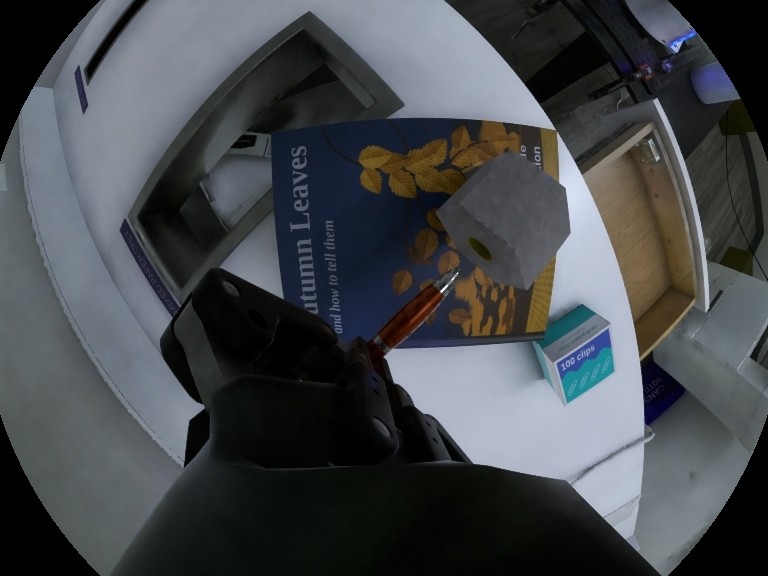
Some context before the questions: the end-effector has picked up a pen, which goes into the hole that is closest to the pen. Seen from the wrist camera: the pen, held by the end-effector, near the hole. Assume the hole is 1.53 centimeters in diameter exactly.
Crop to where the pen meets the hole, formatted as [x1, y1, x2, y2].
[400, 180, 550, 330]
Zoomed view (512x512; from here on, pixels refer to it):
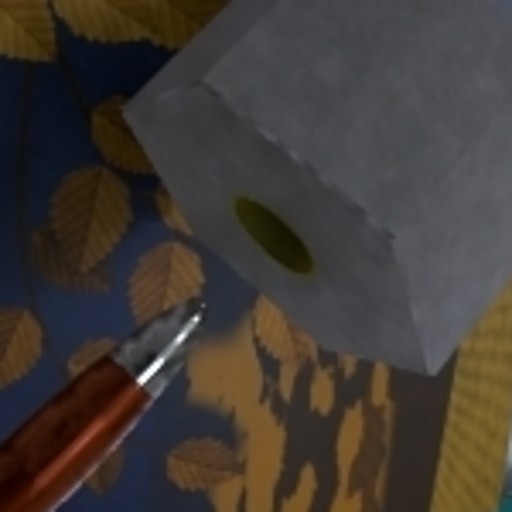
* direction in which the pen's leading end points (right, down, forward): [0.70, -0.70, -0.14]
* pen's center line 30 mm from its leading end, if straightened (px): [63, 449]
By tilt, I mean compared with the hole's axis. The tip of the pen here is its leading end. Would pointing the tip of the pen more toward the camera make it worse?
Yes
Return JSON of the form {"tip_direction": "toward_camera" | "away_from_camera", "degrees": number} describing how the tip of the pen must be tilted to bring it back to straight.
{"tip_direction": "away_from_camera", "degrees": 7.9}
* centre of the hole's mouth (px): [273, 236]
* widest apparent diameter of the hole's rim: 104 px
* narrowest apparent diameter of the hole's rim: 34 px
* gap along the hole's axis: 13.7 mm
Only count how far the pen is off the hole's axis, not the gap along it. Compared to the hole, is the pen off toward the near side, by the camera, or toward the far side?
Toward the far side, 5.4 mm.
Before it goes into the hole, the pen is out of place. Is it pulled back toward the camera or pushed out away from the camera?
Pushed out
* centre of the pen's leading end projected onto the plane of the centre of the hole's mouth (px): [261, 241]
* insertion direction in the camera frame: [0.70, -0.71, 0.00]
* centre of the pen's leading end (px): [202, 304]
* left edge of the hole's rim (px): [235, 200]
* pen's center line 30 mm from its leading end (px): [59, 444]
